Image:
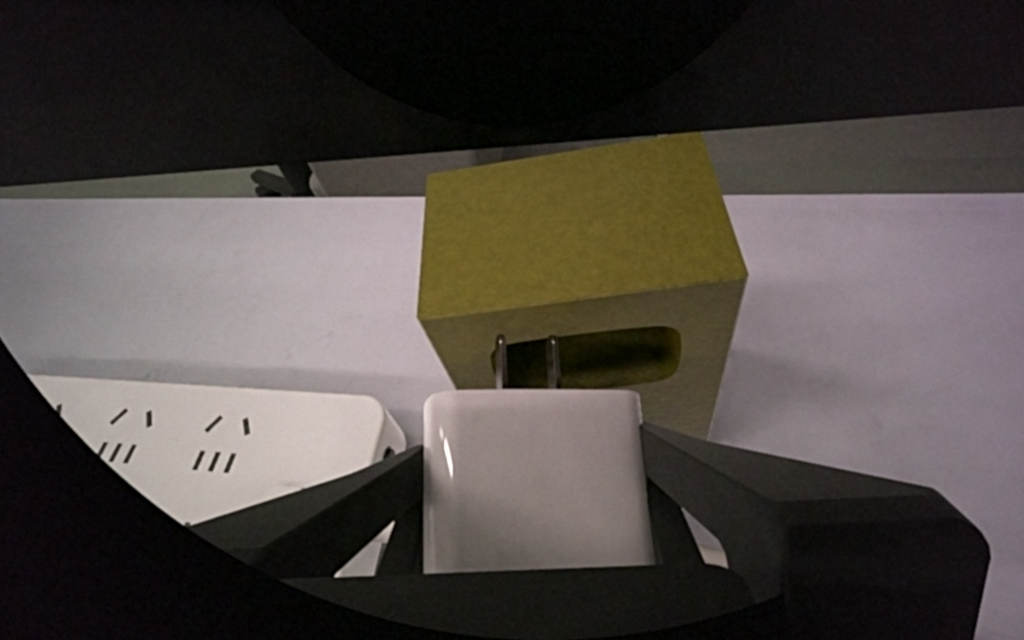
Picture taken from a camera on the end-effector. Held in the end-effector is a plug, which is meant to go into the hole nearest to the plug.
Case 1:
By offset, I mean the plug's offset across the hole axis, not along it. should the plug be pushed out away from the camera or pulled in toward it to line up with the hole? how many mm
pushed out away from the camera, 24.6 mm
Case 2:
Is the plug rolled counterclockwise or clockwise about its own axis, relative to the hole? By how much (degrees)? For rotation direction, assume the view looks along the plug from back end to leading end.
Clockwise, 21°
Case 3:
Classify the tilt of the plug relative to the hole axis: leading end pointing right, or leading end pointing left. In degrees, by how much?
Right, 1°
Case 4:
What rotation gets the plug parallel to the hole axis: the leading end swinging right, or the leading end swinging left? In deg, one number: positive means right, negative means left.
-1
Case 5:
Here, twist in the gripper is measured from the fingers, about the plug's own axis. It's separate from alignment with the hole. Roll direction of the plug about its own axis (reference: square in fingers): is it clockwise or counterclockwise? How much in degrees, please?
Clockwise, 16°
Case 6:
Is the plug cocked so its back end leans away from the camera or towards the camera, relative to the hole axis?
Away
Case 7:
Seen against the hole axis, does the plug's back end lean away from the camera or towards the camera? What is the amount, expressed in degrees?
Away, 17°
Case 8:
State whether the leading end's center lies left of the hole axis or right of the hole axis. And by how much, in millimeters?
Left, 14.7 mm
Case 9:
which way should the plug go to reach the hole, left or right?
right
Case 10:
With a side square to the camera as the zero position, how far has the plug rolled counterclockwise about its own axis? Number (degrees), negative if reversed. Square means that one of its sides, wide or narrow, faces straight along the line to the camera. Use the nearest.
-14
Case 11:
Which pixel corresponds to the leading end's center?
[525, 335]
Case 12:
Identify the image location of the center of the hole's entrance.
[586, 364]
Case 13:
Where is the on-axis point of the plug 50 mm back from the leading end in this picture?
[537, 558]
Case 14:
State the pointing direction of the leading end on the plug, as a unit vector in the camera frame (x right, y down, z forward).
[-0.04, -0.95, 0.31]
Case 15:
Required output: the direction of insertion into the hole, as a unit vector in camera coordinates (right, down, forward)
[-0.03, -0.82, 0.57]
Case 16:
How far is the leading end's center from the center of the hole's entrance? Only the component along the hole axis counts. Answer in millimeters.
4.8 mm
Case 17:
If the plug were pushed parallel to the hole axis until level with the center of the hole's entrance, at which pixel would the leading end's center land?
[525, 318]
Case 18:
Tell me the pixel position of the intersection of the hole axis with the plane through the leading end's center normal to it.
[587, 379]
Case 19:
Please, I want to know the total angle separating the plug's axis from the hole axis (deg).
17°
